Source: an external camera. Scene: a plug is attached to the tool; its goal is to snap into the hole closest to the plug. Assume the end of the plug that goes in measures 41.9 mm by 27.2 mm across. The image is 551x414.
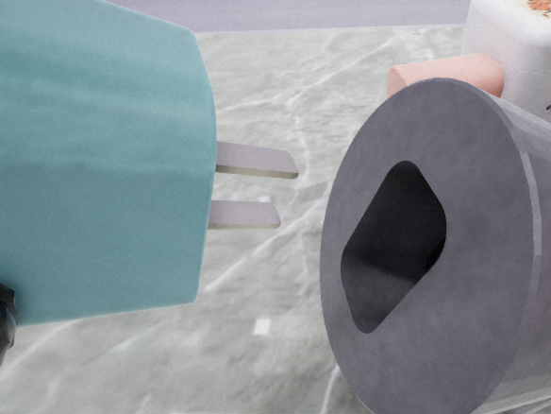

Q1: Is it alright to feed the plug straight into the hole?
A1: Not yet. Swing the plug's tail end 6.2° up in the image and 5.8° away from the camera, pivoting on its leading end. Shift the plug 10.5 mm down in the image and 5.2 mm away from the camera. Then push it straight in.
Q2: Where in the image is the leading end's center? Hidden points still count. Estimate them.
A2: [286, 192]
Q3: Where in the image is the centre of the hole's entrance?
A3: [380, 252]
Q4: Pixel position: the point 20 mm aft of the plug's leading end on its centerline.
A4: [164, 184]
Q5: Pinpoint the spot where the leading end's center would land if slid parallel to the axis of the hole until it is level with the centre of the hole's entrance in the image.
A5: [398, 211]
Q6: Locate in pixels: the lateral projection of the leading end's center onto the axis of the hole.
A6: [274, 243]
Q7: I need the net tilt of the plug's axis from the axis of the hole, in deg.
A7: 8.5
